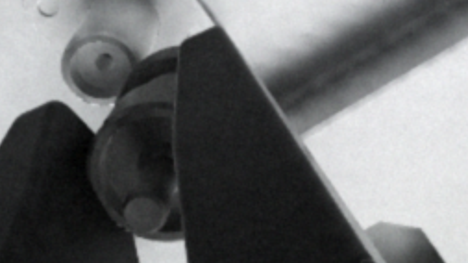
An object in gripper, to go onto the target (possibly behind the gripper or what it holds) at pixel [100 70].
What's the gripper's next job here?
Tilt the object's tail end 6 deg right, pivoting on its leading end. Move the object 9.9 mm left and 0.7 mm towards the camera. Then slide it straight on.
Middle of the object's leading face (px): (190, 111)
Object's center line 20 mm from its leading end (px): (149, 201)
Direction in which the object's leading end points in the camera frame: [0.07, -0.31, 0.95]
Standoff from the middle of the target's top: 1.5 mm
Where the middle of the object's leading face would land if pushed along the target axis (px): (192, 105)
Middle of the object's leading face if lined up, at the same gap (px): (98, 76)
